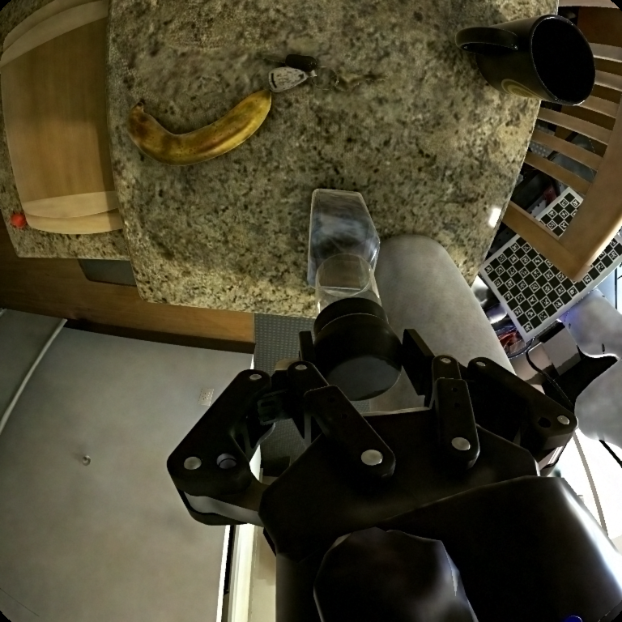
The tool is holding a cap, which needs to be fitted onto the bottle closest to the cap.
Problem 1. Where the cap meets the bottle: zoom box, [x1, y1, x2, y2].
[310, 250, 460, 400]
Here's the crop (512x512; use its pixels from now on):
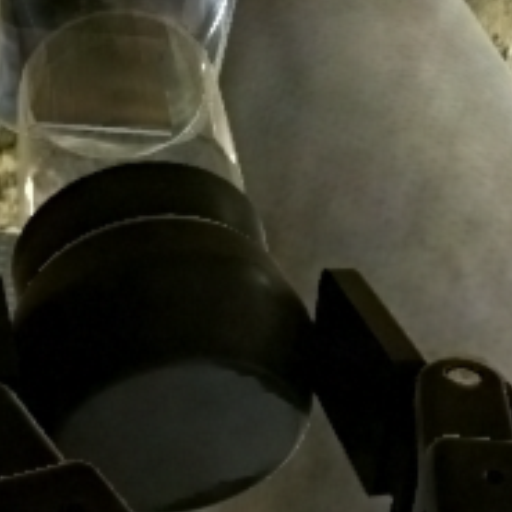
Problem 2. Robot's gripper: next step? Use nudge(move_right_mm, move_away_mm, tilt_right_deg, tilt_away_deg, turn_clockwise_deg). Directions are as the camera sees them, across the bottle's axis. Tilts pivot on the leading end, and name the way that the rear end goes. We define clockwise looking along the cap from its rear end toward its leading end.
nudge(-0.1, -2.1, -4, 1, 0)
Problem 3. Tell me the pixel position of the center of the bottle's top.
(132, 214)
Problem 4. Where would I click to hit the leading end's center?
(139, 263)
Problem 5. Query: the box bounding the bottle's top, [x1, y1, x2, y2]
[22, 125, 243, 291]
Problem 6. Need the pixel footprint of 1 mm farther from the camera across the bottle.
3.9
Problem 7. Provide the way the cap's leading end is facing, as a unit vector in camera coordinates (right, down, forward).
[-0.04, -0.63, 0.77]
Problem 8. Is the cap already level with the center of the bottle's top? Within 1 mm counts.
No
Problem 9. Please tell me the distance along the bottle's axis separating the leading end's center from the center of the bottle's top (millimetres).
11.1 mm
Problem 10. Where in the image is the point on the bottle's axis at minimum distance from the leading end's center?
(137, 254)
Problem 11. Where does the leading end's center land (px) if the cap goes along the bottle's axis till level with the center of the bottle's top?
(134, 222)
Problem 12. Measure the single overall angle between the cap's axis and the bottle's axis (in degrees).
4°
